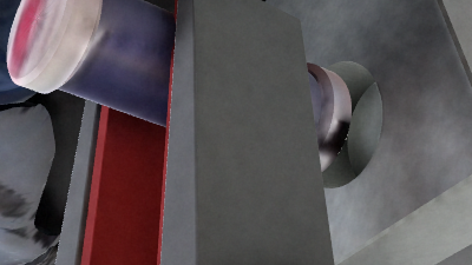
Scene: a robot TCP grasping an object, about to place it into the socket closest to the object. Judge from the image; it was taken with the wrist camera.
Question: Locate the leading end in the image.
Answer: [311, 125]
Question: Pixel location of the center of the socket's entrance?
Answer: [336, 123]
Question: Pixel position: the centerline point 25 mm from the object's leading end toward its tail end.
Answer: [203, 94]
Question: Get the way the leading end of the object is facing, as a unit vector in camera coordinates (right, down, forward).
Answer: [0.81, 0.32, 0.49]
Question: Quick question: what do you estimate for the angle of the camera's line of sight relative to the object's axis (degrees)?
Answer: 50
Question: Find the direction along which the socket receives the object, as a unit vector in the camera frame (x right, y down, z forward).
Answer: [0.84, 0.24, 0.48]
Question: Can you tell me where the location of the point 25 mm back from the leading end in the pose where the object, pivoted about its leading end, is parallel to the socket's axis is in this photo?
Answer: [199, 105]
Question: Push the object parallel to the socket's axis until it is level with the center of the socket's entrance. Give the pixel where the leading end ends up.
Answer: [362, 134]
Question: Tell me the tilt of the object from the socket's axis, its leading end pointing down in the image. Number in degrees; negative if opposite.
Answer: 5
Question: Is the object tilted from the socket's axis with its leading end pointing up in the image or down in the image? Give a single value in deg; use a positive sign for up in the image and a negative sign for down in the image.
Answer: -5
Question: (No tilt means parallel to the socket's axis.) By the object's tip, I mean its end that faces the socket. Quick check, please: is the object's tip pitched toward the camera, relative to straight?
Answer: No
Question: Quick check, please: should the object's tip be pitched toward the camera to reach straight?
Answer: Yes
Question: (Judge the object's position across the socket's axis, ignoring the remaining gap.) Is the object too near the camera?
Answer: Yes
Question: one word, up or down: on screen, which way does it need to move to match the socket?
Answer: up
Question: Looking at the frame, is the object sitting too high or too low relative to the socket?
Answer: Too low
